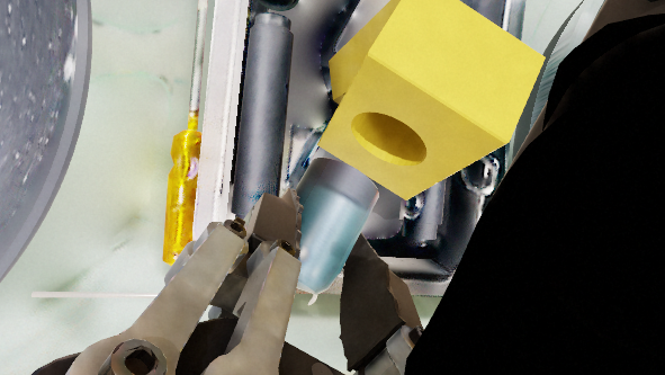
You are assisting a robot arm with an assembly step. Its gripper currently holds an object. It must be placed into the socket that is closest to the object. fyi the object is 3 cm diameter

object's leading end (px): (345, 179)
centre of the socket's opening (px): (387, 140)
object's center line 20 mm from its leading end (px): (321, 222)
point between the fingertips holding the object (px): (320, 213)
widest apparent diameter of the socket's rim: 82 px
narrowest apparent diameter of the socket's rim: 43 px
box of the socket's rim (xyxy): [351, 112, 426, 165]
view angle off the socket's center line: 60°
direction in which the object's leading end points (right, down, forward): [0.47, -0.83, 0.29]
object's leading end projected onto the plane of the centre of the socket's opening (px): (375, 126)
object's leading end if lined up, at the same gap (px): (358, 192)
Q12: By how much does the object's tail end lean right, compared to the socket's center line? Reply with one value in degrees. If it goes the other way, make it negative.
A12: 1
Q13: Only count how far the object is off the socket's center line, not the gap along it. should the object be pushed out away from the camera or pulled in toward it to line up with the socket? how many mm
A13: pushed out away from the camera, 5.5 mm
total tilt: 2°
